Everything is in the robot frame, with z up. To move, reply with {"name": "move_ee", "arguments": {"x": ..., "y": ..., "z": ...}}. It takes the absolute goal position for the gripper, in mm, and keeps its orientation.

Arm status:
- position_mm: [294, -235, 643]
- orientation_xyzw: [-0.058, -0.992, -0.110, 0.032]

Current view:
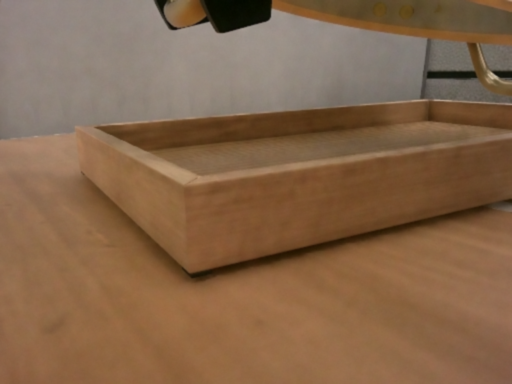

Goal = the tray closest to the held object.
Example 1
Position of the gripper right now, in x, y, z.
[294, -235, 643]
